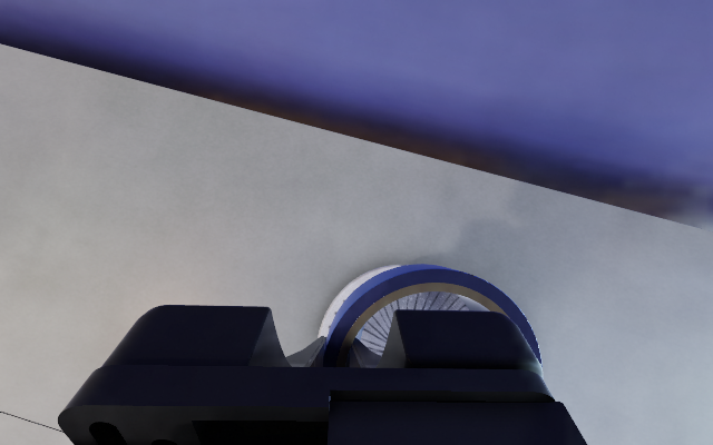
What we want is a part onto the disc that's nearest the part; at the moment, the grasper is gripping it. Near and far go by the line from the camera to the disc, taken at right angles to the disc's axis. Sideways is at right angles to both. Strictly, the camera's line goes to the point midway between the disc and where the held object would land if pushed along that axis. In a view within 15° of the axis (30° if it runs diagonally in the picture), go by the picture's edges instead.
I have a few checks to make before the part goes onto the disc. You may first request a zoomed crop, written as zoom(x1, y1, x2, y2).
zoom(190, 75, 560, 445)
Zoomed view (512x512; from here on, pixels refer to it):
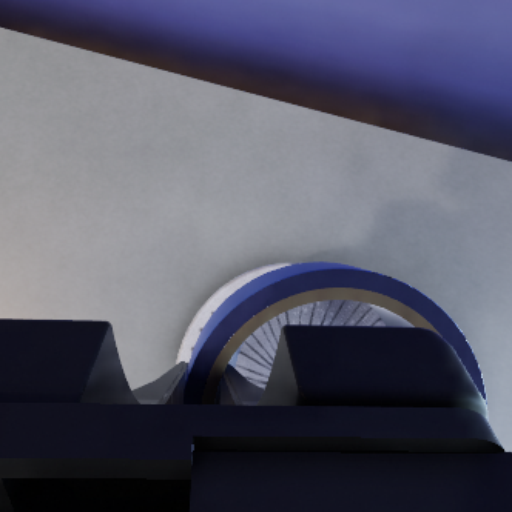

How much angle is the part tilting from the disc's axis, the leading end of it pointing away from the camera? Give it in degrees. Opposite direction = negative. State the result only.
-6.3

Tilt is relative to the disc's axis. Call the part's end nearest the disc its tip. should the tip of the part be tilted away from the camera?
yes

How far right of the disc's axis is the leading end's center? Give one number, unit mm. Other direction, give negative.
7

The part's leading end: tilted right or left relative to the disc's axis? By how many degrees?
0.4 degrees left

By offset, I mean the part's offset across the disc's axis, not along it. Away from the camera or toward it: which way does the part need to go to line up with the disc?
away

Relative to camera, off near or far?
Near
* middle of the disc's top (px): [296, 387]
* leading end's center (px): [318, 389]
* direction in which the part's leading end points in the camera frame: [-0.06, 0.05, 1.00]
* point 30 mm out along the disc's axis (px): [309, 410]
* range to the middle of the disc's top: 19.9 cm
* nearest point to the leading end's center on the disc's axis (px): [305, 403]
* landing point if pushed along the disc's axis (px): [308, 375]
